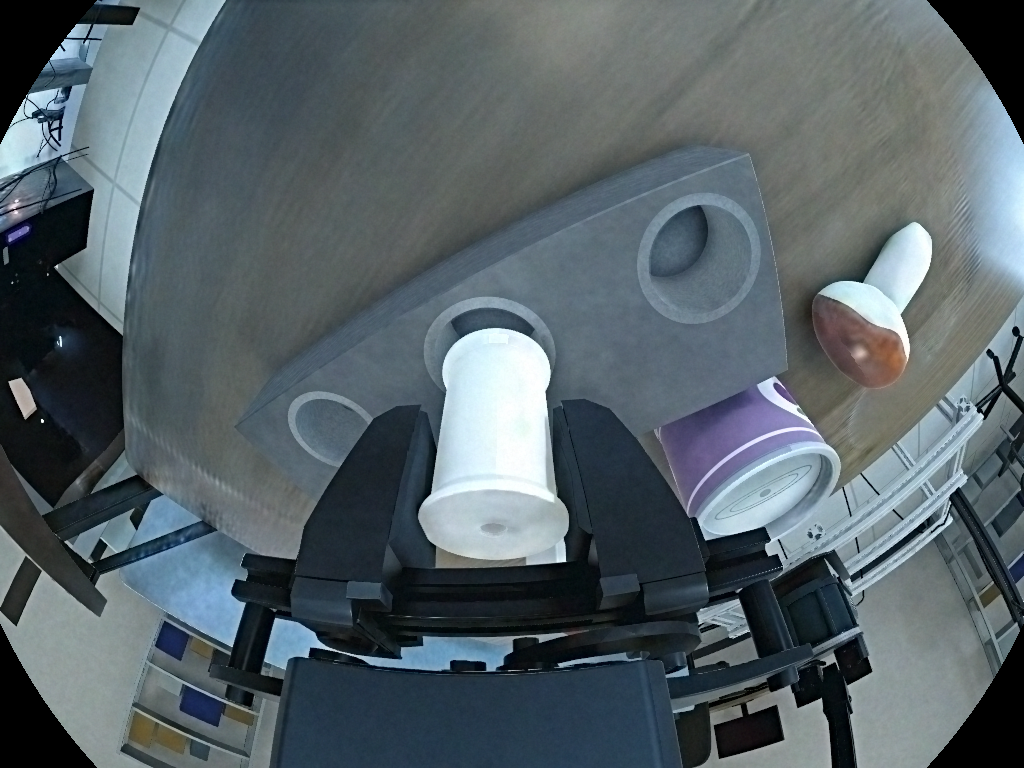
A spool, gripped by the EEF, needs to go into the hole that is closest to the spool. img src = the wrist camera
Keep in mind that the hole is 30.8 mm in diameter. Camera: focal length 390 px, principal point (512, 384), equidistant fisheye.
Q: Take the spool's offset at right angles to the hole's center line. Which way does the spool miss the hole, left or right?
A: right
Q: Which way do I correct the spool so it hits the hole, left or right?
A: left
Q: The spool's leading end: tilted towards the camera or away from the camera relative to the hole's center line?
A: towards
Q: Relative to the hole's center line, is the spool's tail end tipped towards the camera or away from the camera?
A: away
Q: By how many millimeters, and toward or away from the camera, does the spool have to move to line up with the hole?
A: 2.8 mm toward the camera.
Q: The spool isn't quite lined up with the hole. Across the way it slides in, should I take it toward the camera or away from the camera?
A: toward
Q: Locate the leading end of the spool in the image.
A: (496, 372)
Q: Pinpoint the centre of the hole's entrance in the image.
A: (489, 357)
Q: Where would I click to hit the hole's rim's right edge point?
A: (544, 362)
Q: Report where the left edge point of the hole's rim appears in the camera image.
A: (434, 353)
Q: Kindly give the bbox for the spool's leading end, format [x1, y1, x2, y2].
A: [443, 327, 549, 411]
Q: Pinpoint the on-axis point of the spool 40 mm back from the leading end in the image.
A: (493, 496)
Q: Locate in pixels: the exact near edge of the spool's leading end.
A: (500, 327)
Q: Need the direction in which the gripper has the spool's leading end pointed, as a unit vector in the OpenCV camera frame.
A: [-0.02, -0.65, 0.76]
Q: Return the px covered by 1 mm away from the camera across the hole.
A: 3.0
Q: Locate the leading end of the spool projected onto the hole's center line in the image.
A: (488, 363)
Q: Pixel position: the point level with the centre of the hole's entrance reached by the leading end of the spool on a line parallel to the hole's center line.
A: (496, 366)
